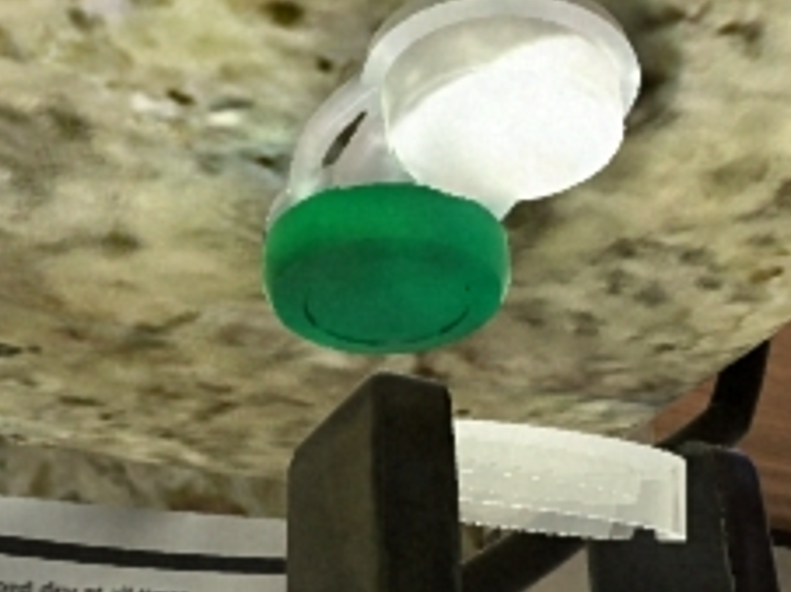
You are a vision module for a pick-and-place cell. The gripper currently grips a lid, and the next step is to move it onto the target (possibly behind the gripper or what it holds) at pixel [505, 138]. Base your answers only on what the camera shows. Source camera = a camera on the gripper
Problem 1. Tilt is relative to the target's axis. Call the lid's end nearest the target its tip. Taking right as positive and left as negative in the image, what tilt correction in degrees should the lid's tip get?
-11.6°
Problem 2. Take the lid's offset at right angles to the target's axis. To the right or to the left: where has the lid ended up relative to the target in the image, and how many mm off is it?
To the left, 1 mm
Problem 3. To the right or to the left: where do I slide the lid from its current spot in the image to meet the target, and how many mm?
To the right, 1 mm
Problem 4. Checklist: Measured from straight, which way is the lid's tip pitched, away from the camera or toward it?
The tip is pitched 17.4° toward the camera.
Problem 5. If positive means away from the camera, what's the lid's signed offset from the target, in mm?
+6 mm
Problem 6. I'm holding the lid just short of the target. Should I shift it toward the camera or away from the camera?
I should shift it toward the camera.
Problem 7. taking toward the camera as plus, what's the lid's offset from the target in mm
-6 mm
